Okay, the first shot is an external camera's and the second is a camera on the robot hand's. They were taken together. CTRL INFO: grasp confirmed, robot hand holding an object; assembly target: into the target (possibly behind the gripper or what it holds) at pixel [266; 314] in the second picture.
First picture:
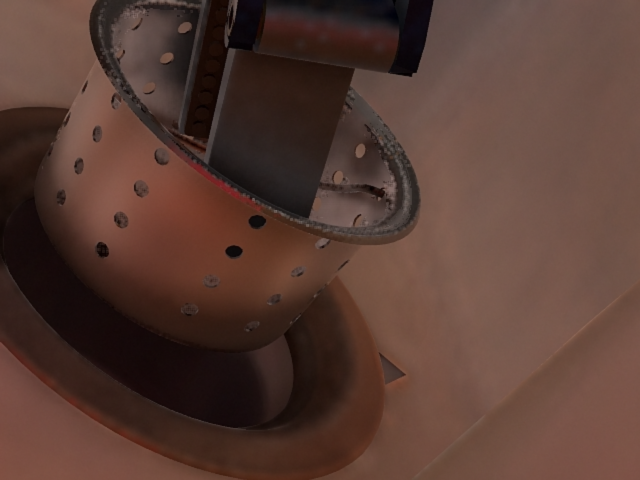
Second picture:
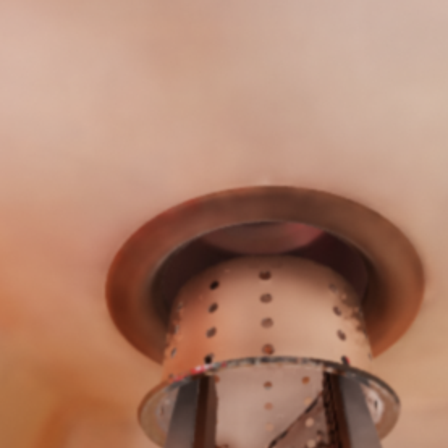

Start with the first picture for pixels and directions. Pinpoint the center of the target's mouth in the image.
(178, 271)
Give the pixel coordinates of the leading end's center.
(163, 249)
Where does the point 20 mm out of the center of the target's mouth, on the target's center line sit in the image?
(224, 207)
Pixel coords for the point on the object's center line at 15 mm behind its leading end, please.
(198, 200)
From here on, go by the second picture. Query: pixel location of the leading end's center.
(266, 313)
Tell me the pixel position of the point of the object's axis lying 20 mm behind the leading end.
(267, 364)
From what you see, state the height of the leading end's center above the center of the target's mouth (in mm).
3.8 mm
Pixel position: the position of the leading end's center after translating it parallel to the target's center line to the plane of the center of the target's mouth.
(265, 304)
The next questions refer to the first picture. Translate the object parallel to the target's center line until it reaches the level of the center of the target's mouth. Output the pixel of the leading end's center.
(154, 261)
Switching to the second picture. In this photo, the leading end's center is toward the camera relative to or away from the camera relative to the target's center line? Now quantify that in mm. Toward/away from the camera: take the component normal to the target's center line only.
toward, 5.8 mm
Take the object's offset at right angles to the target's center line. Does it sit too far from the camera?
No.
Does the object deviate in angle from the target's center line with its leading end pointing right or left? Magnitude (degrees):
0 degrees
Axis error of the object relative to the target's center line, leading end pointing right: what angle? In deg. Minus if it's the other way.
0
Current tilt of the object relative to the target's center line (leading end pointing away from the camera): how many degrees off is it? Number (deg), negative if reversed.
0
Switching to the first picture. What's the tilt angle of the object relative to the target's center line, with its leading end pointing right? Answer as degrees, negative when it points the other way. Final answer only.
0
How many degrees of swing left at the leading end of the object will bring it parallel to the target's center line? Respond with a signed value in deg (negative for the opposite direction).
0
